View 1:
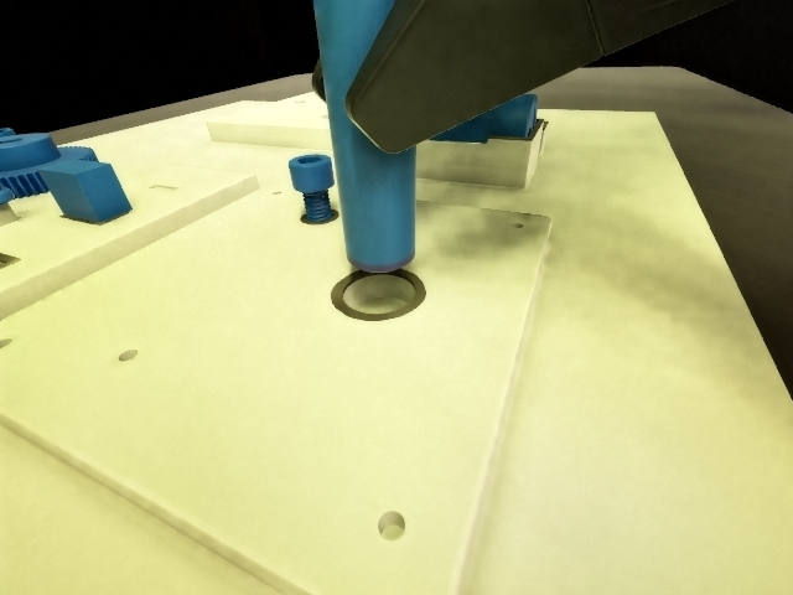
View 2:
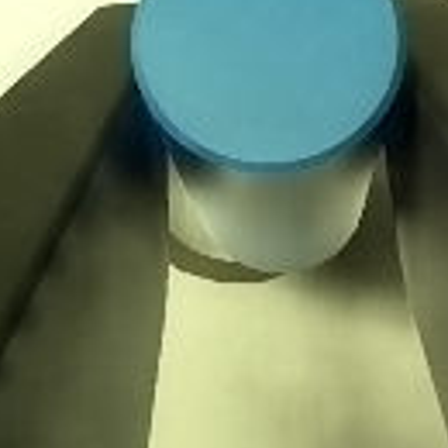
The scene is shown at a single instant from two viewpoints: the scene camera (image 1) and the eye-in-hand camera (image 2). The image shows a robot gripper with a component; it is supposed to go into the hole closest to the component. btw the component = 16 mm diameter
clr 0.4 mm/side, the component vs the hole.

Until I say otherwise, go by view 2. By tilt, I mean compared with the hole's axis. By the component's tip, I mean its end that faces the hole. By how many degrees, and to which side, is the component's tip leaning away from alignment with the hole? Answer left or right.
3 degrees, right

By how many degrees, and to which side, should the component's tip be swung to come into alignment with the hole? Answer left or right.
3 degrees, left

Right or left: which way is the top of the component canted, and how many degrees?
Left, 3 degrees

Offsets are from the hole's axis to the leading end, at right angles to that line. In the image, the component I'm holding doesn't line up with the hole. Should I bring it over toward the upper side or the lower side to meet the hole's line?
upper

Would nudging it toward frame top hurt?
No

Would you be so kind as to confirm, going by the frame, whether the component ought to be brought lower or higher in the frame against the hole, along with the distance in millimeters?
Higher, 2.7 mm

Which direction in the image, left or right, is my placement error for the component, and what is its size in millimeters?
Right, 4.1 mm
